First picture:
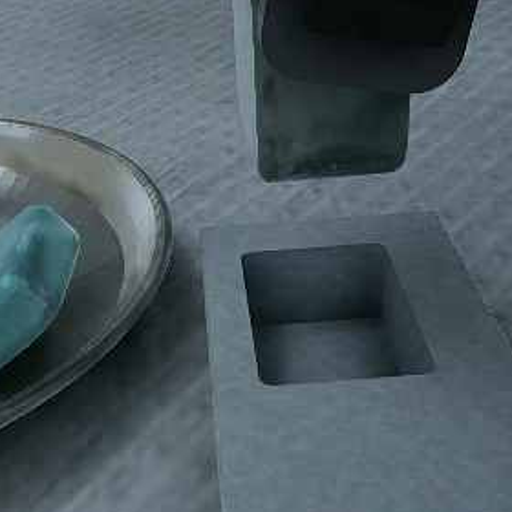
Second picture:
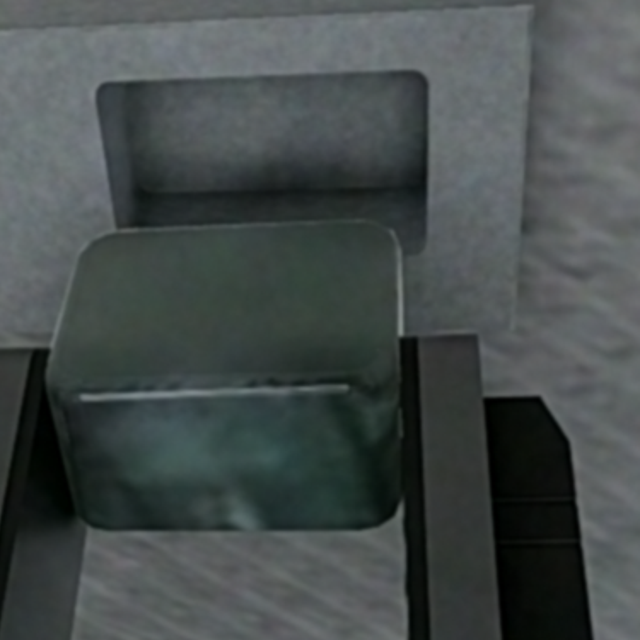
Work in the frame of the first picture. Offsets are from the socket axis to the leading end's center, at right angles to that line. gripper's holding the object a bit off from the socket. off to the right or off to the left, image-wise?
to the left
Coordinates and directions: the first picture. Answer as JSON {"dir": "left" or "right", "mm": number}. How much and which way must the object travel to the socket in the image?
{"dir": "right", "mm": 2.2}
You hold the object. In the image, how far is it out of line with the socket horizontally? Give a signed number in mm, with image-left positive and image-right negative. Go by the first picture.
+2.2 mm
